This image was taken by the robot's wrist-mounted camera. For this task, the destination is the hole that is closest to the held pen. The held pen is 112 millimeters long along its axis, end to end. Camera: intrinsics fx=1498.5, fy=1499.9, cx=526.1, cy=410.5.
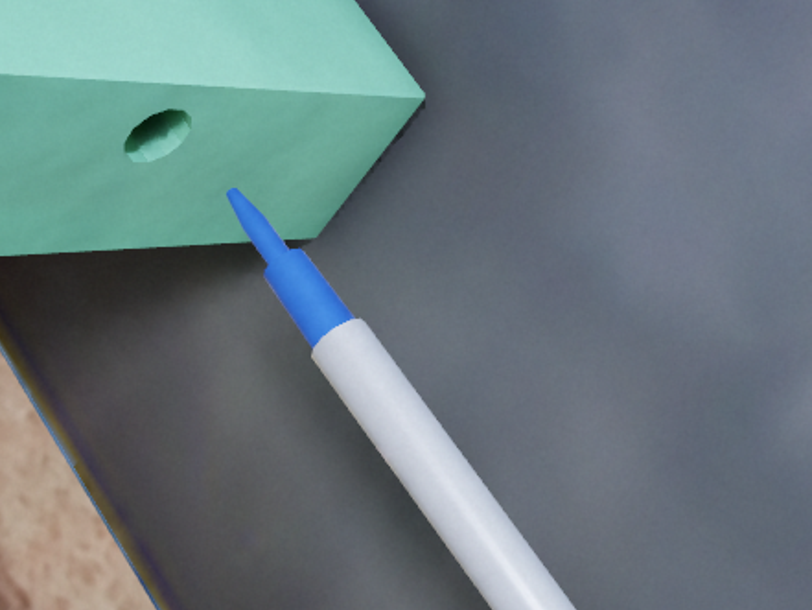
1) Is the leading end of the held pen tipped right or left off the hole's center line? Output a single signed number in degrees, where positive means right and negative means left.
-1.4
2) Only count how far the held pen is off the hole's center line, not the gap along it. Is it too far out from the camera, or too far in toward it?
Too far in toward the camera, 1.9 mm.
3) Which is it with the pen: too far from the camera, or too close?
Too close to the camera, 1.9 mm.
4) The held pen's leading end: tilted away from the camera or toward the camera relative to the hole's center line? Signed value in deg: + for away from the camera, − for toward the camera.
-1.1
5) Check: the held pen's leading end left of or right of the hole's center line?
right
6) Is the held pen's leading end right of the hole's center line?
yes
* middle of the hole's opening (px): (158, 136)
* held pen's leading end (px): (231, 191)
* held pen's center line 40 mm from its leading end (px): (479, 533)
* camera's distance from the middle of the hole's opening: 15.0 cm
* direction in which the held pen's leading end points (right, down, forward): [-0.58, -0.77, 0.25]
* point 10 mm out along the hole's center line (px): (210, 214)
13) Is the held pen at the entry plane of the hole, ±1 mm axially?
no
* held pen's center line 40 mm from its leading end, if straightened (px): (469, 539)
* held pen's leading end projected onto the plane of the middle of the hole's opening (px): (176, 111)
